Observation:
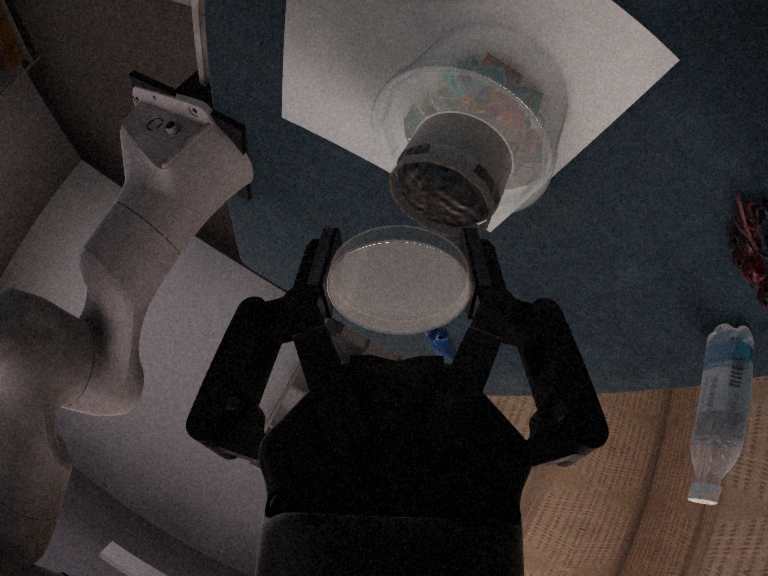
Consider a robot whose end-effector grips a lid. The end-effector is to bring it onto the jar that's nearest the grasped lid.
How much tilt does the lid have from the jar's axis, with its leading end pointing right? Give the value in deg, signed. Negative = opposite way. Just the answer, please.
-19
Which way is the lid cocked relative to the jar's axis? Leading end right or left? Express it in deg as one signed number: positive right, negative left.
-19
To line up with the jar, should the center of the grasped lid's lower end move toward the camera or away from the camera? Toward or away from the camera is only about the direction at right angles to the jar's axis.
toward
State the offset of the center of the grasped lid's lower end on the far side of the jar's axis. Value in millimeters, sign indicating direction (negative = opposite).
2.1
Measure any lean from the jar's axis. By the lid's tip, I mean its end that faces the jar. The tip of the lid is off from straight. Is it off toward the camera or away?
away
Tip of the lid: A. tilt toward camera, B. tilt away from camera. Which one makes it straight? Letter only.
A
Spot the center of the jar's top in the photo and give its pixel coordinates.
(438, 201)
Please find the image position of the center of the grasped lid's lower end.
(399, 280)
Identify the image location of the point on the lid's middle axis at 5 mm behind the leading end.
(399, 289)
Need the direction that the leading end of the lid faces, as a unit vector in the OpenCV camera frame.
[0.05, -0.75, 0.66]
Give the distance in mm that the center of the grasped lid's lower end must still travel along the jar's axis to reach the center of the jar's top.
43.6 mm
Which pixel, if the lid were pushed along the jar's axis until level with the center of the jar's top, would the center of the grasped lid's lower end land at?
(438, 204)
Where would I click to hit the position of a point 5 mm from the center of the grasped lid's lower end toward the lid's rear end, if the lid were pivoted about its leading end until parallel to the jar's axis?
(394, 290)
